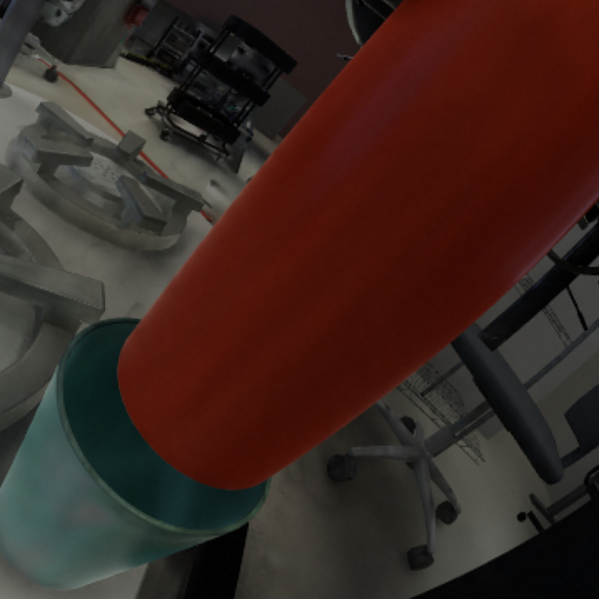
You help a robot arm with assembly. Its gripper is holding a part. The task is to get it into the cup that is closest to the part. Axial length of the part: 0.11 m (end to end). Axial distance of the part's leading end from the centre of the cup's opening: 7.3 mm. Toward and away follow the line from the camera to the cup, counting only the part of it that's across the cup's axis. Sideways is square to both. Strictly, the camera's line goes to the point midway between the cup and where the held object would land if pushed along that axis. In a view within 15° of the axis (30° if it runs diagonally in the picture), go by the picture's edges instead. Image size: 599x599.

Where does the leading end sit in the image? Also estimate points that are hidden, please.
(203, 402)

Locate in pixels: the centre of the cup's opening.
(177, 414)

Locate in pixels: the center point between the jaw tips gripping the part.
(588, 43)

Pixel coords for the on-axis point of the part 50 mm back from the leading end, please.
(427, 180)

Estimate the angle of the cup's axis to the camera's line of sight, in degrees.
49 degrees

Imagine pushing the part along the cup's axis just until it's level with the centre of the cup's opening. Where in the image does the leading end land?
(180, 423)

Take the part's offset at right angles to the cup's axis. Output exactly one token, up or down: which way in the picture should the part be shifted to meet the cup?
up

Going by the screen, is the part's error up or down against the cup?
The error is down on the screen.

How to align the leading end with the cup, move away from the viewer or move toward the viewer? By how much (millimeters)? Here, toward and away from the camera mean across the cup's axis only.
Away, 1.1 mm

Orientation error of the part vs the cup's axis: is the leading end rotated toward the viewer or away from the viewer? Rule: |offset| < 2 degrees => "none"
none

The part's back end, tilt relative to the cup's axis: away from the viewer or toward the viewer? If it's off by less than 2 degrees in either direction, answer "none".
none
